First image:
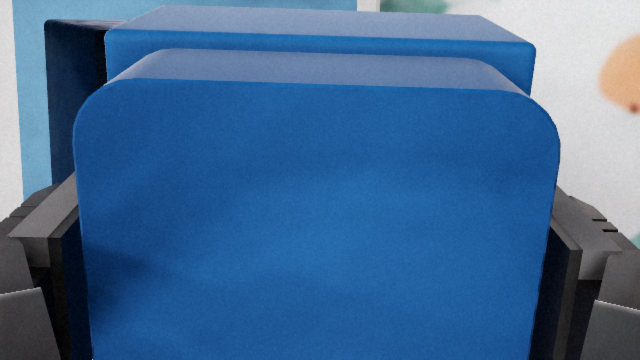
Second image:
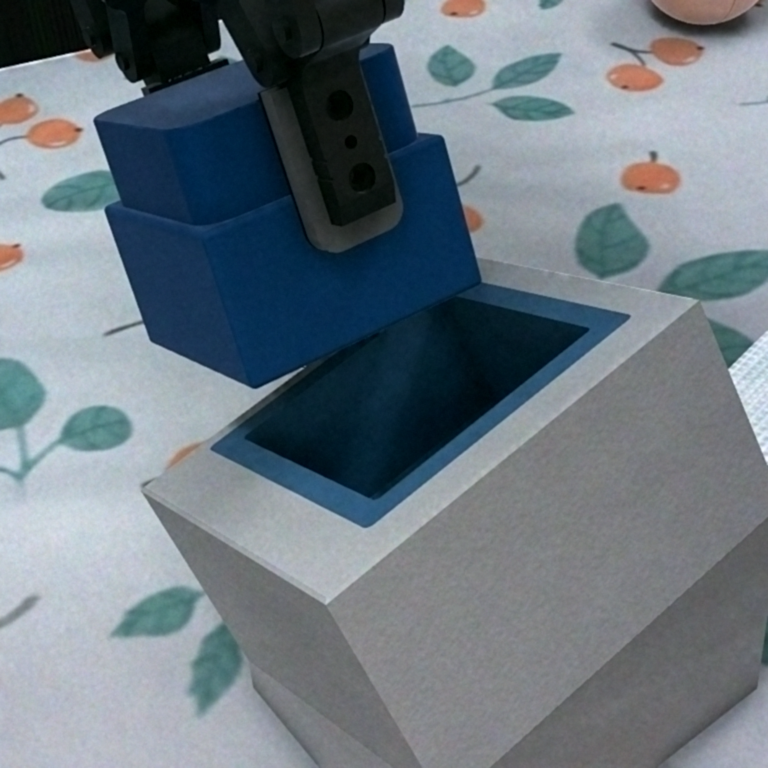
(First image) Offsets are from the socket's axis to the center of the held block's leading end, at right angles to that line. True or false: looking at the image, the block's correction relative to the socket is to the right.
False
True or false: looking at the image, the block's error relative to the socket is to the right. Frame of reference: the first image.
True
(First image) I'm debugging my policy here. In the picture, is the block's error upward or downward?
Upward
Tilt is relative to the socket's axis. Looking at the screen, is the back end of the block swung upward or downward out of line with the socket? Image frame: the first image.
downward
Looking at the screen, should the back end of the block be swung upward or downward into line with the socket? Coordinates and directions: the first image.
upward
